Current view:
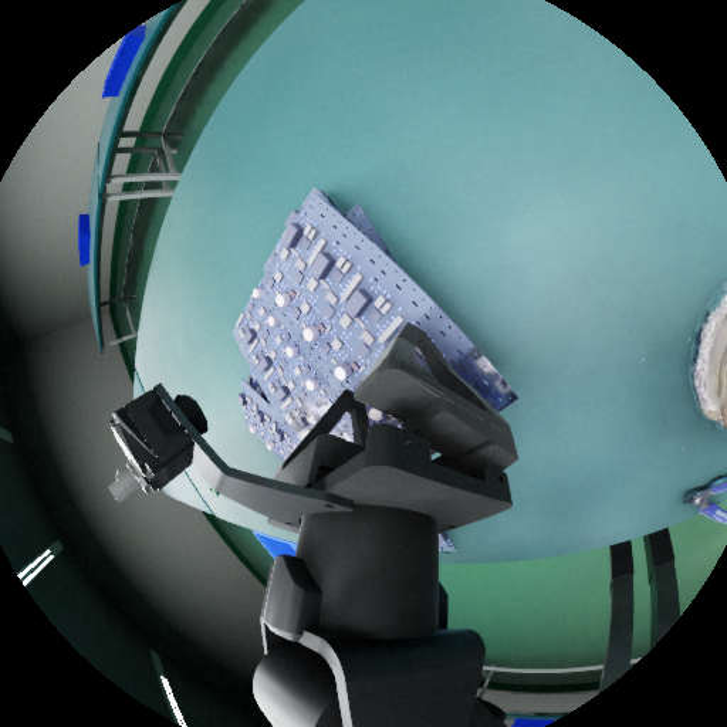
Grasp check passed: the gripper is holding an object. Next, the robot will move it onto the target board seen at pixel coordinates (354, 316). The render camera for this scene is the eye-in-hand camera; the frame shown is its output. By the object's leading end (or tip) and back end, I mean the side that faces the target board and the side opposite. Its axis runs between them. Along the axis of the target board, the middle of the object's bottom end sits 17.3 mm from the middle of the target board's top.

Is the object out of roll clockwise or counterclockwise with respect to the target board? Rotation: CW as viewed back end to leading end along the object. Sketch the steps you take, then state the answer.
Across its leading end, its midline runs from [284, 249] to [455, 440]
Matched to the target board, that would run from [285, 246] to [452, 442]
So it's rolled about 2° counterclockwise
=> Counterclockwise
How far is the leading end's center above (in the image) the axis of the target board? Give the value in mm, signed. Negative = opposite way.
-13.4
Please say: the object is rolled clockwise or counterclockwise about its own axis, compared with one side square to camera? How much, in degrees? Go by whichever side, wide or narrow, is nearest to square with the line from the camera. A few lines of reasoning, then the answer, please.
Across its leading end, its midline runs from [284, 249] to [455, 440]
Square to the camera, that would run from [313, 212] to [408, 455]
So it's rolled about 25° counterclockwise
=> Counterclockwise, 25°
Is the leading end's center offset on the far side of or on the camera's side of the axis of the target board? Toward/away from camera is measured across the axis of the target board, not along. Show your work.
Leading end at [361, 333], target board at [354, 316]
Gap along the axis ≈ 17.3 mm
Pushed straight on, it lands at [374, 327]
Its miss has a component of 14.3 px towards the camera
Scale that way ≈ 1.13 px/mm
Offset = 14.3 / 1.13 = 12.7 mm
=> Camera's side
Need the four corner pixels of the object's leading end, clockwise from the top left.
[314, 193], [518, 397], [405, 469], [262, 296]
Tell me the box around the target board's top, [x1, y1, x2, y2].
[262, 188, 495, 442]
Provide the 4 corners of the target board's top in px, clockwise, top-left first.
[312, 188], [495, 373], [394, 442], [262, 283]
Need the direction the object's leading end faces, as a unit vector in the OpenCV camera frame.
[0.54, -0.30, 0.79]
